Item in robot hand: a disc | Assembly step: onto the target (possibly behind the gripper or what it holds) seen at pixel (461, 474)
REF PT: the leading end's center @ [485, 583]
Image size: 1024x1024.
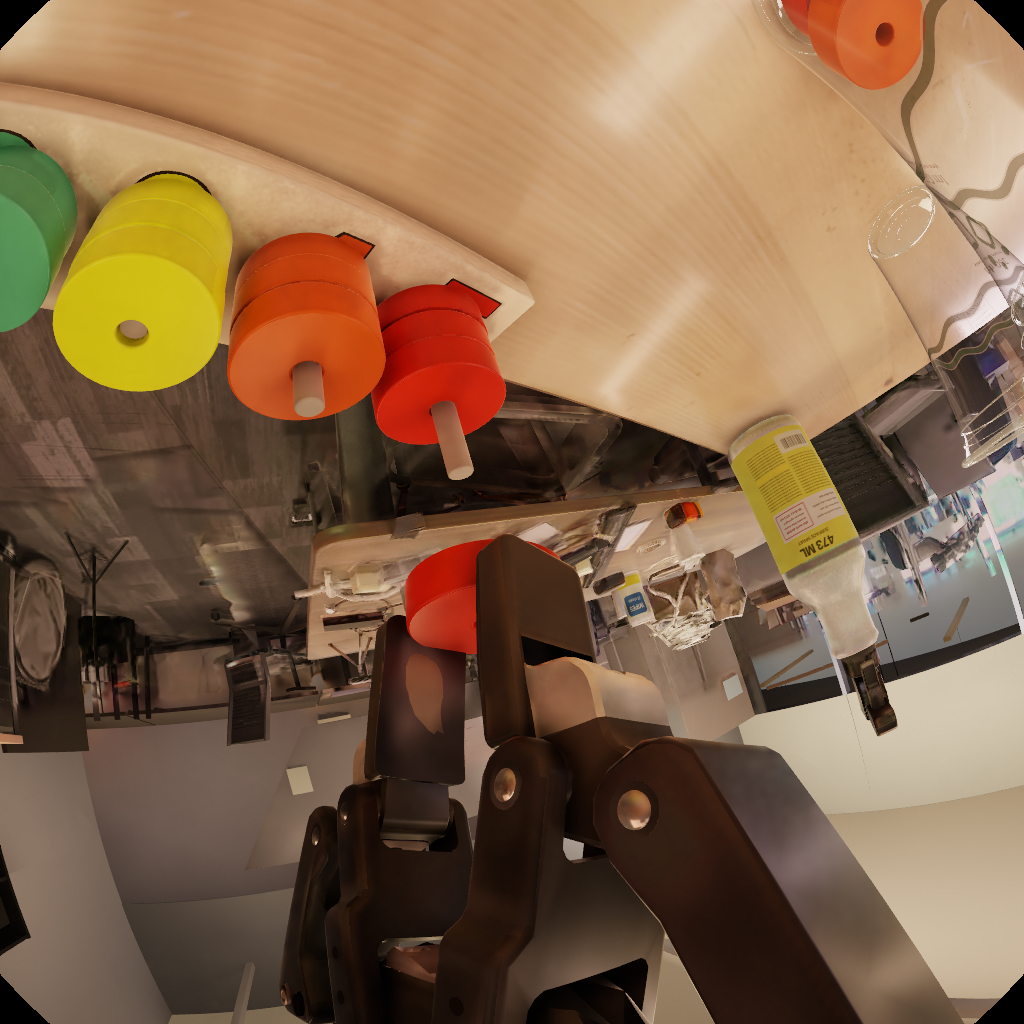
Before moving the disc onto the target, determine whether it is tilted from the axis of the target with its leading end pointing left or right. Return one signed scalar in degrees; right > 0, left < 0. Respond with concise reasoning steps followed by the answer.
Leading end at [485, 583]
10 mm back along its center line: [491, 622]
If it were straight, that would be at [497, 624]
The difference has a component of 5.1 px left
At about 4.51 px/mm, that's 5.1 / 4.51 = 1.1 mm
Its rear end leans asin(1.1 / 10) = 6° that way, so its leading end points right
So: 6

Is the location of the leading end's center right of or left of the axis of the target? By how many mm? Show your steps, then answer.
Leading end at [485, 583], target at [461, 474]
Gap along the axis ≈ 29.4 mm
Pushed straight on, it lands at [453, 472]
Its miss has a component of 7.2 px left
Scale that way ≈ 3.95 px/mm
Offset = 7.2 / 3.95 = 1.8 mm
So: left, 1.8 mm

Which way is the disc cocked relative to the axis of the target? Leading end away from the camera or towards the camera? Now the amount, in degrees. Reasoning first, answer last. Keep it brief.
If it were straight, the disc would be seen about 77° from end-on
It's seen about 61° from end-on
Its rear end leans 77 - 61 = 16° towards the camera, so its leading end points away from the camera
So: away, 16°

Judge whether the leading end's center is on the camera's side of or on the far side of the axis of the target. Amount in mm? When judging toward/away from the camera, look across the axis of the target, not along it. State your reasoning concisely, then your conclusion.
Leading end at [485, 583], target at [461, 474]
Gap along the axis ≈ 29.4 mm
Pushed straight on, it lands at [453, 472]
Its miss has a component of 3.6 px towards the camera
Scale that way ≈ 1.77 px/mm
Offset = 3.6 / 1.77 = 2.0 mm
So: camera's side, 2.0 mm

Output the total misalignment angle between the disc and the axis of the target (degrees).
17°
